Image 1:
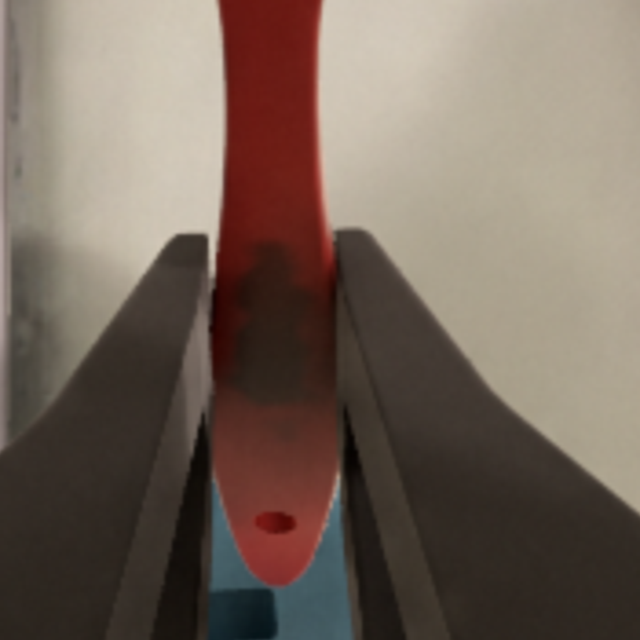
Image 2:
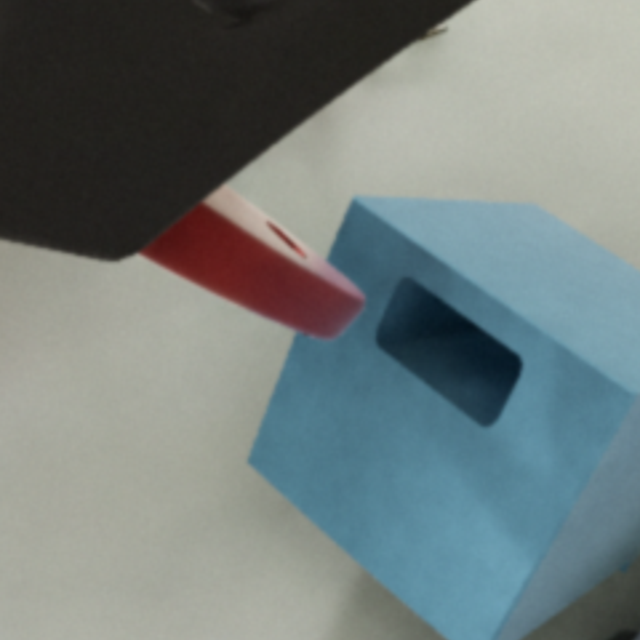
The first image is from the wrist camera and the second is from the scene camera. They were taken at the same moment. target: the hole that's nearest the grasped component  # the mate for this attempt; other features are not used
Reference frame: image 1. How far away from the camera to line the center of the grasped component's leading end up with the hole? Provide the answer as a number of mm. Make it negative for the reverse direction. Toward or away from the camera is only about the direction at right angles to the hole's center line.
-0.4

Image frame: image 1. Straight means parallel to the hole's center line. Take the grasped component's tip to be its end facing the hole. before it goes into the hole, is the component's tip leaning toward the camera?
no

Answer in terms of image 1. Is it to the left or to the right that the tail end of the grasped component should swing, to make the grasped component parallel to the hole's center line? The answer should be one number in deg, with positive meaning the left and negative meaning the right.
0

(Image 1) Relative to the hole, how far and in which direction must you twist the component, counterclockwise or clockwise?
Twist it 7° counterclockwise.
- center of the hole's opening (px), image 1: [205, 617]
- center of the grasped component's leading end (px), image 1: [277, 567]
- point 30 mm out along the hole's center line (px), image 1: [193, 377]
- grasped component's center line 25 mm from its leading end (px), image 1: [275, 442]
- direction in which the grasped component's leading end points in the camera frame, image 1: [0.02, 0.76, 0.65]
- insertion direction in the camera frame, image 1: [0.03, 0.96, 0.29]
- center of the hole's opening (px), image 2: [445, 351]
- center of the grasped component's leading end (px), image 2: [345, 312]
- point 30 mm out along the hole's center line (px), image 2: [200, 397]
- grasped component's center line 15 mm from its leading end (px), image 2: [261, 261]
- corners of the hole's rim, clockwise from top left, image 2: [402, 271], [527, 361], [490, 433], [371, 341]
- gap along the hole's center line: 5.7 mm
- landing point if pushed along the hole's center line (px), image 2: [383, 308]
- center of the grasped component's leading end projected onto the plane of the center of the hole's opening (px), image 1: [279, 610]

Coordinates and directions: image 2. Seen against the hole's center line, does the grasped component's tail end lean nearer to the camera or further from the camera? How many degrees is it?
16° nearer

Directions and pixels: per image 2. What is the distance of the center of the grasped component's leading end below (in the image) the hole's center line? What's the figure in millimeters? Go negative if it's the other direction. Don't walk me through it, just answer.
-4.8

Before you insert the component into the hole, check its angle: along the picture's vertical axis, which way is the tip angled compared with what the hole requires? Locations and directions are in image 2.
Down
